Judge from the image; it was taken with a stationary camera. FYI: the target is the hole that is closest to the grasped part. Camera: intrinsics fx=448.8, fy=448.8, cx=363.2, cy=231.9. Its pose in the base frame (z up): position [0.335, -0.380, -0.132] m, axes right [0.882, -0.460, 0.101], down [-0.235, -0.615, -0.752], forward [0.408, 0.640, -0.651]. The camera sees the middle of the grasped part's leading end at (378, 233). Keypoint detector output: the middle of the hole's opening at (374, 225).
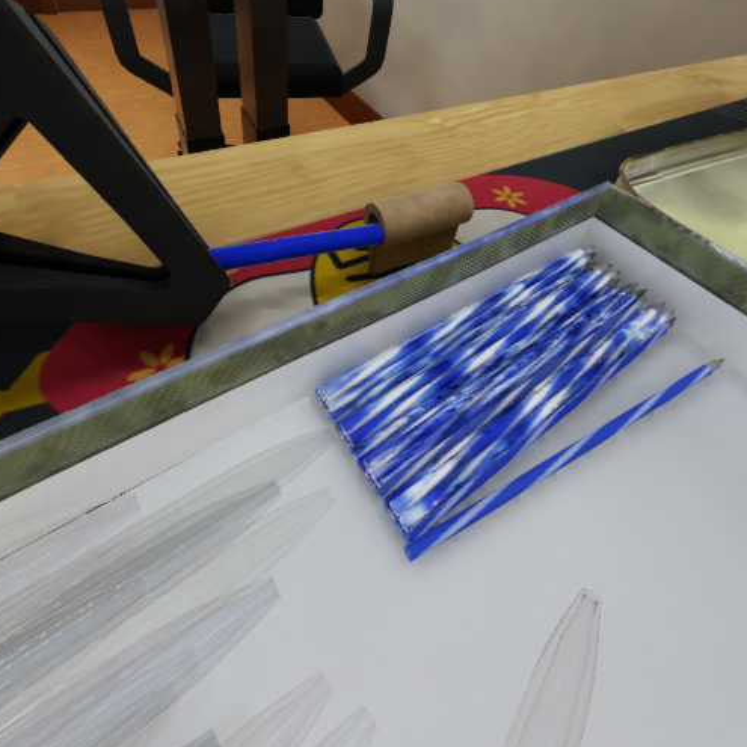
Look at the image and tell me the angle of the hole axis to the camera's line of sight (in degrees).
64.4
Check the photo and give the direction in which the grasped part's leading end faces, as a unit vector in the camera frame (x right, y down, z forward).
[0.90, -0.14, 0.42]
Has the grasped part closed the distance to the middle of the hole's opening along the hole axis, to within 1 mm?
yes
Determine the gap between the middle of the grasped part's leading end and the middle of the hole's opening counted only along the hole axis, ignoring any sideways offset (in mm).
0.5
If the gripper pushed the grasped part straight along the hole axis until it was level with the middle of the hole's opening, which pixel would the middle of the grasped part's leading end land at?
(380, 233)
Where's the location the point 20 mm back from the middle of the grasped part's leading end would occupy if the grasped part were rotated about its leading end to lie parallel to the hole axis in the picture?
(321, 249)
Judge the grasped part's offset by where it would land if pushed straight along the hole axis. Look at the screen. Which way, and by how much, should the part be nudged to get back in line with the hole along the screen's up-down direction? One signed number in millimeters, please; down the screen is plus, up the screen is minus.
-3.0 mm
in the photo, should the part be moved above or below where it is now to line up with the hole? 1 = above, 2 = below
1
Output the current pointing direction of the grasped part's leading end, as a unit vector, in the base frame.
[1.00, -0.06, -0.07]
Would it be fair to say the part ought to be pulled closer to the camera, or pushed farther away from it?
pushed
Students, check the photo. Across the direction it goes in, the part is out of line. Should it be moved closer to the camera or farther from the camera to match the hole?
Farther
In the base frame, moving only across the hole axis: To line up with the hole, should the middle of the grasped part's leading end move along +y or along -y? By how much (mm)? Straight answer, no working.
3.9 mm +y
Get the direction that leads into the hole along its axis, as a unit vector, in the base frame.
[1.00, 0.00, 0.00]
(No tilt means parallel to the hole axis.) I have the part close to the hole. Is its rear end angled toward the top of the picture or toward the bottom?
Top
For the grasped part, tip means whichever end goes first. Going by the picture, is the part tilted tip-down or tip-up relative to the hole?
tip-down
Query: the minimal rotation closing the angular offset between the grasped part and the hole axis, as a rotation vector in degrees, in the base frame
[0, -4, 3]
